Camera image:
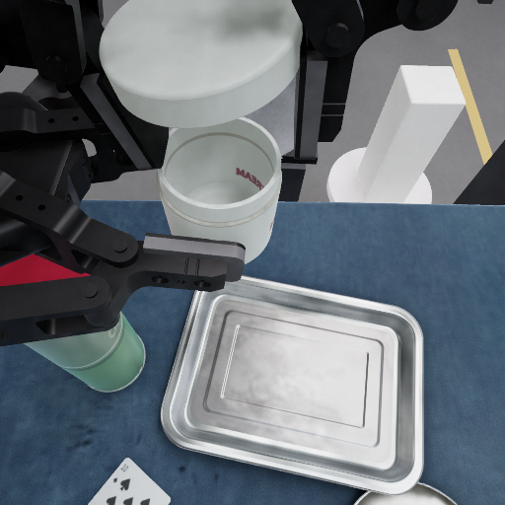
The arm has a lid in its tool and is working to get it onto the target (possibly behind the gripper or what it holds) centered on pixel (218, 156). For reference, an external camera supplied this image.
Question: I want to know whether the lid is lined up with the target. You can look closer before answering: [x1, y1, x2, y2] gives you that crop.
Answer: [110, 0, 400, 290]
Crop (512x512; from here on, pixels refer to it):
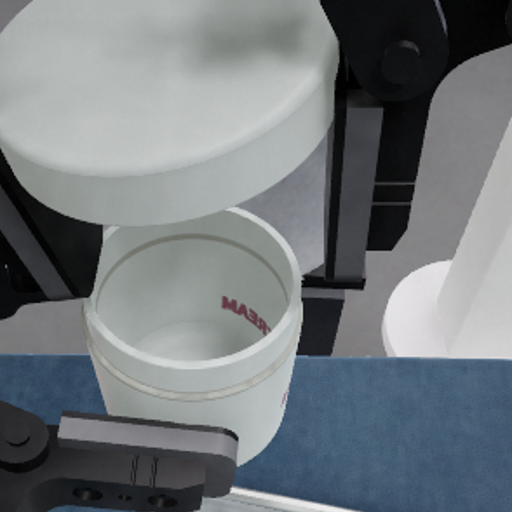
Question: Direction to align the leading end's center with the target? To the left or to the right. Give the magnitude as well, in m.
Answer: Right, 0.0023 m
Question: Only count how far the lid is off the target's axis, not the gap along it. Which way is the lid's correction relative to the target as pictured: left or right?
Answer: Right
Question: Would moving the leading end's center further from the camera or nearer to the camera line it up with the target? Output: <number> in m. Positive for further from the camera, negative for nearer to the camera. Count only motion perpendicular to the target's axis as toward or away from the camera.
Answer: -0.0006
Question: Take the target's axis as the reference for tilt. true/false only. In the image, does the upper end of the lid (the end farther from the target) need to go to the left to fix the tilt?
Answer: false
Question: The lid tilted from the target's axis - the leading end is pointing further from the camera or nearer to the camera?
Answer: Nearer
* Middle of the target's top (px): x=191, y=277
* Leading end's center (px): x=169, y=104
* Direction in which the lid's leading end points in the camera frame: [0.14, 0.48, 0.86]
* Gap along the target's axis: 0.0391 m
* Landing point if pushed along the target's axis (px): x=180, y=275
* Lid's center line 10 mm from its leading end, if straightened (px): x=166, y=43
